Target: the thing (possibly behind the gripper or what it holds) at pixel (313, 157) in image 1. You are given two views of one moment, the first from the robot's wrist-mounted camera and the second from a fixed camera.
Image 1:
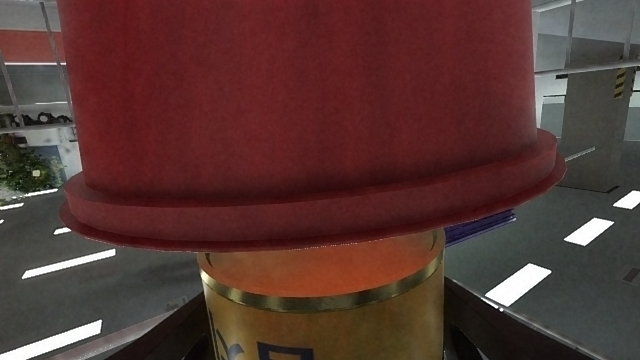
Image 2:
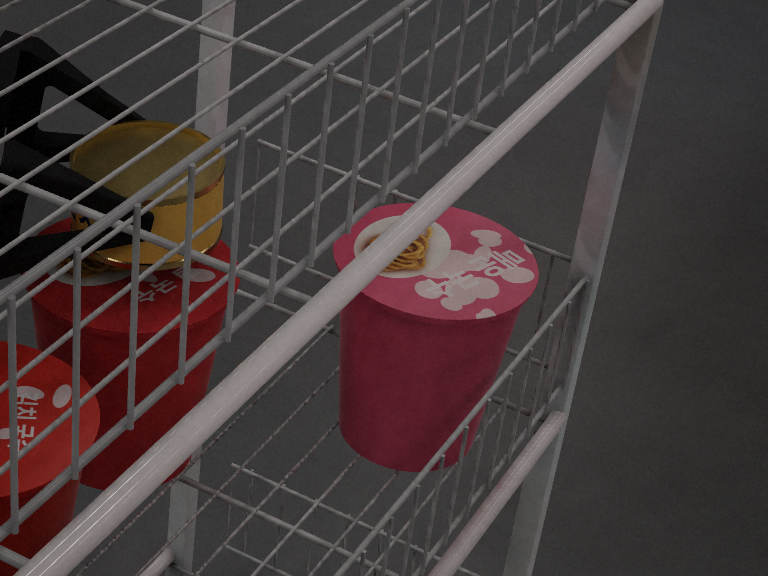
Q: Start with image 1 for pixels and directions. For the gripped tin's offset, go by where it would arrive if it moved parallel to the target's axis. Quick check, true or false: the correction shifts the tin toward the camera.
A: True

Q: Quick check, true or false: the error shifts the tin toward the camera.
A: False

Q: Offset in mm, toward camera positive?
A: -7 mm

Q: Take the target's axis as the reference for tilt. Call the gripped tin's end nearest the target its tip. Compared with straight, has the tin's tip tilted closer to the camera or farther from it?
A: Farther from the camera.
